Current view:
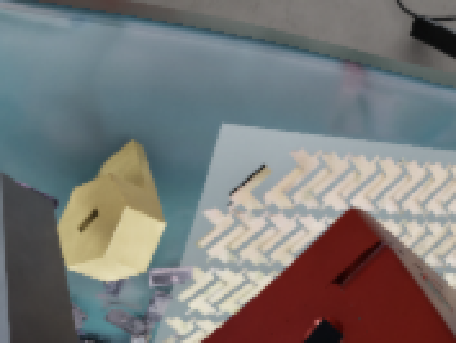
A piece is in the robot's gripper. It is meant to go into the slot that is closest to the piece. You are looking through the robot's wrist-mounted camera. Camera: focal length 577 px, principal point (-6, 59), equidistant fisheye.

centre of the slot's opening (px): (88, 220)
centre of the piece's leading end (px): (50, 211)
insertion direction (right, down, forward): [0.81, 0.45, 0.38]
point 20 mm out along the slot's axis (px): (42, 201)
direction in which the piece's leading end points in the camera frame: [0.80, 0.45, 0.40]
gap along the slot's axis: 14.3 mm
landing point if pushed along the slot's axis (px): (82, 224)
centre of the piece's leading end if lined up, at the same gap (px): (56, 207)
